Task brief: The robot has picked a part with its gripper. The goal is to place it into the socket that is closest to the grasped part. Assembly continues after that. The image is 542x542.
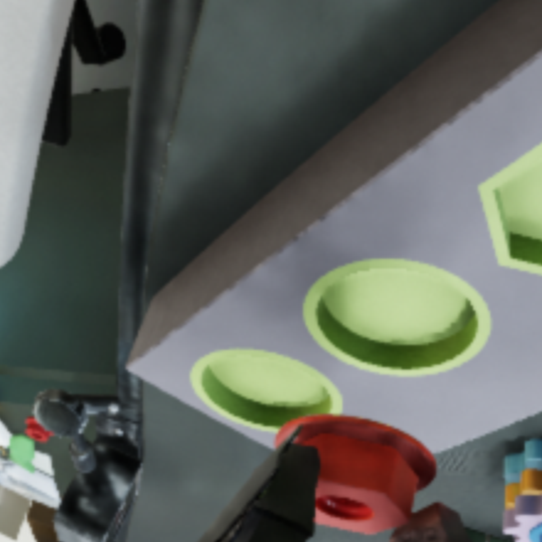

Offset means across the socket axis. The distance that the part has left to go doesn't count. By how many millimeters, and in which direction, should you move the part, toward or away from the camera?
3.0 mm toward the camera

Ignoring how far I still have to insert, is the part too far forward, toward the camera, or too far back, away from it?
It's too far back.

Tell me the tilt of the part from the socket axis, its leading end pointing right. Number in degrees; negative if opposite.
+3

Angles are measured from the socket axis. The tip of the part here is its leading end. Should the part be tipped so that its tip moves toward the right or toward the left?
Its tip should move toward the left.

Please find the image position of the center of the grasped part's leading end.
[355, 454]

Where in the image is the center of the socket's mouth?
[396, 323]

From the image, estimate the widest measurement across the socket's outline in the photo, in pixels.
162

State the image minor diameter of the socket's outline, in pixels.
99

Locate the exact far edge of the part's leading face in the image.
[352, 486]

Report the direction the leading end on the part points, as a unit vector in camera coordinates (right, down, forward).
[0.20, -0.68, 0.70]

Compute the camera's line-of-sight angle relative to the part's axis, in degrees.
64

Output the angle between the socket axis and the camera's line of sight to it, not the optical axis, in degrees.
52

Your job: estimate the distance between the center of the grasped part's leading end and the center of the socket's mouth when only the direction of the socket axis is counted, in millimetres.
34.1

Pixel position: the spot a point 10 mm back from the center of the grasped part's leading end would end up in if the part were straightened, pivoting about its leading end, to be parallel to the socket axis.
[349, 496]
